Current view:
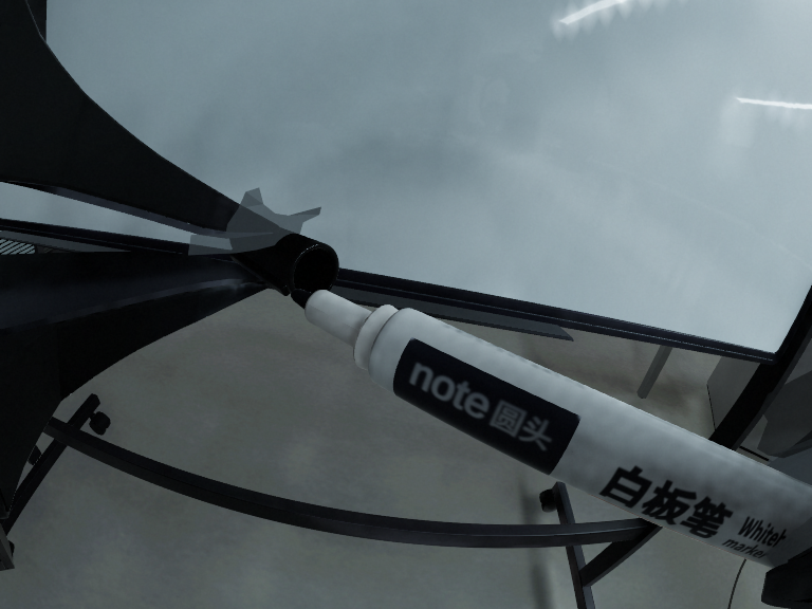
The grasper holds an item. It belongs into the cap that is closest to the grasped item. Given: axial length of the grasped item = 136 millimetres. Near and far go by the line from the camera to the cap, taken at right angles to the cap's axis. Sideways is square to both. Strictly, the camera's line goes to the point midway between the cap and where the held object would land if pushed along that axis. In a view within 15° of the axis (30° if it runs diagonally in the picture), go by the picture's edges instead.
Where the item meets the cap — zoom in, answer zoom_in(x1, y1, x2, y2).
zoom_in(210, 180, 440, 410)
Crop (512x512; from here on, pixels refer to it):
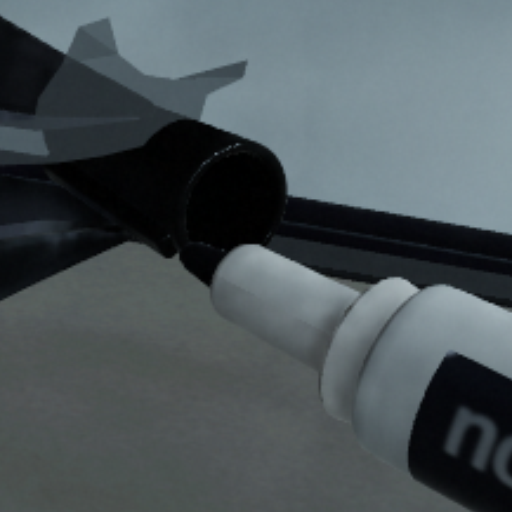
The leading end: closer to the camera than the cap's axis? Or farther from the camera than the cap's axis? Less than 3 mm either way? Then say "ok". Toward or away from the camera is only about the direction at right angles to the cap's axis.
closer
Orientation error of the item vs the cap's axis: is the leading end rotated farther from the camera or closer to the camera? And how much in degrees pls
8° closer
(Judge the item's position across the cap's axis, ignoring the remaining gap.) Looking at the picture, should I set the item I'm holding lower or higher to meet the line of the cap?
higher
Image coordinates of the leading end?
[183, 250]
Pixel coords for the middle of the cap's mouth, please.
[235, 208]
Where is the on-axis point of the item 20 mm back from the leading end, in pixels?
[343, 335]
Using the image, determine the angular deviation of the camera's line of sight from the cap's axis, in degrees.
42
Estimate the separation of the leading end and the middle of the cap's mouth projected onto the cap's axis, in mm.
3
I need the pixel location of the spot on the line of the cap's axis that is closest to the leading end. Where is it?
[251, 217]
